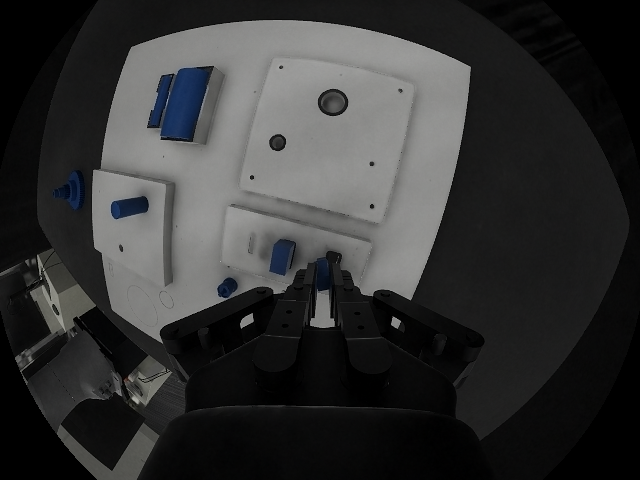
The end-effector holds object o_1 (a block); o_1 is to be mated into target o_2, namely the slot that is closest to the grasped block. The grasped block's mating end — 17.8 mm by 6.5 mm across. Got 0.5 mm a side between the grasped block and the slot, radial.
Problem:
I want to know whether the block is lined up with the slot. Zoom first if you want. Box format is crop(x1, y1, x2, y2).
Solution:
crop(260, 220, 360, 320)
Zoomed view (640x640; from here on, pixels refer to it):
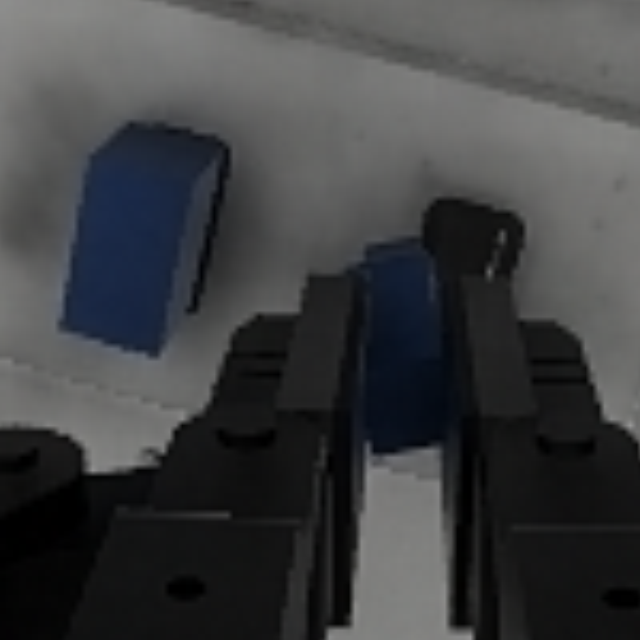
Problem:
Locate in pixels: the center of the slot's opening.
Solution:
(455, 297)
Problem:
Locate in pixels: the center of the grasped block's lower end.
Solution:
(408, 311)
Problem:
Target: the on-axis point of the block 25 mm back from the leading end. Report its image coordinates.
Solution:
(406, 402)
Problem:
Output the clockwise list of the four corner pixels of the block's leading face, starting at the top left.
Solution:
(363, 246), (418, 235), (451, 373), (398, 384)
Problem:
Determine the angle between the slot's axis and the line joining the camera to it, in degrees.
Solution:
22°
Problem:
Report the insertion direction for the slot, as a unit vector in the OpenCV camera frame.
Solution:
[0.10, -0.25, 0.96]
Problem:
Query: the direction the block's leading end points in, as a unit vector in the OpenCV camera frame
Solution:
[0.02, -0.25, 0.97]
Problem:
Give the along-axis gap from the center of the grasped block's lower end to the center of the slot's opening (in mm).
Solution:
2.8 mm
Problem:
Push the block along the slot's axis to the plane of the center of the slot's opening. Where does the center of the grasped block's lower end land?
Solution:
(410, 302)
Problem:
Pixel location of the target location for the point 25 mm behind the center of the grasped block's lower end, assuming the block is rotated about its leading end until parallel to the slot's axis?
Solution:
(386, 403)
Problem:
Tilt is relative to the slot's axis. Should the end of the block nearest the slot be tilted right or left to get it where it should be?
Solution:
right
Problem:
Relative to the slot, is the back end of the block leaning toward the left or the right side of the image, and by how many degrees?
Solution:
Toward the right side, 4 degrees
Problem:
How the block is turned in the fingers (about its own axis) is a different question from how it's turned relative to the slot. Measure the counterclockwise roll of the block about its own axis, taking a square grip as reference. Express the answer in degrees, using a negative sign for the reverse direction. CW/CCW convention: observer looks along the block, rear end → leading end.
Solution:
14
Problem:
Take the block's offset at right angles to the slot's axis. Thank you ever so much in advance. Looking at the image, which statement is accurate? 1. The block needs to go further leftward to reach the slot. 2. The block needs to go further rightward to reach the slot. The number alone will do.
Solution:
2
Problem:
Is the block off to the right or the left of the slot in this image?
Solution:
The left
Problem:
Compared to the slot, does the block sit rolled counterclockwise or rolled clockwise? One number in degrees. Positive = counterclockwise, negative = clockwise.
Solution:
27
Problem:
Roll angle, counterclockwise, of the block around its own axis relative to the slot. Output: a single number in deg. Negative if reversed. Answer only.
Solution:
27
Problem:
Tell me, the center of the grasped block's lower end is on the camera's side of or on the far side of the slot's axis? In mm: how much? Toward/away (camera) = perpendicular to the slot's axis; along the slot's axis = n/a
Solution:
far side, 1.8 mm
